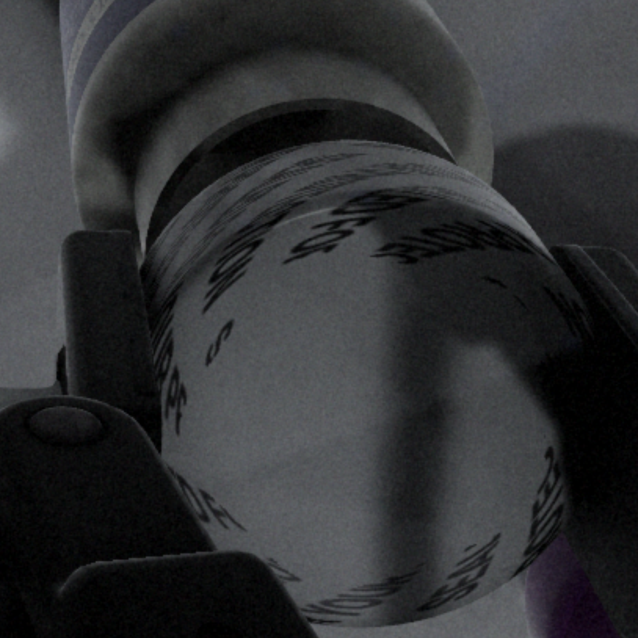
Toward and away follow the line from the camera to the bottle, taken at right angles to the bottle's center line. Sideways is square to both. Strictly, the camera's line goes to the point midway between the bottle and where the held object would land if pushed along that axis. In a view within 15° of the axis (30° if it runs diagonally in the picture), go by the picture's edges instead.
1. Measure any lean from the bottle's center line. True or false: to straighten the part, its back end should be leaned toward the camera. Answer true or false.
false
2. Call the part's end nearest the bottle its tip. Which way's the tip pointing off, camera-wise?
Away from the camera.
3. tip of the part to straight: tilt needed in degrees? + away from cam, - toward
-4°
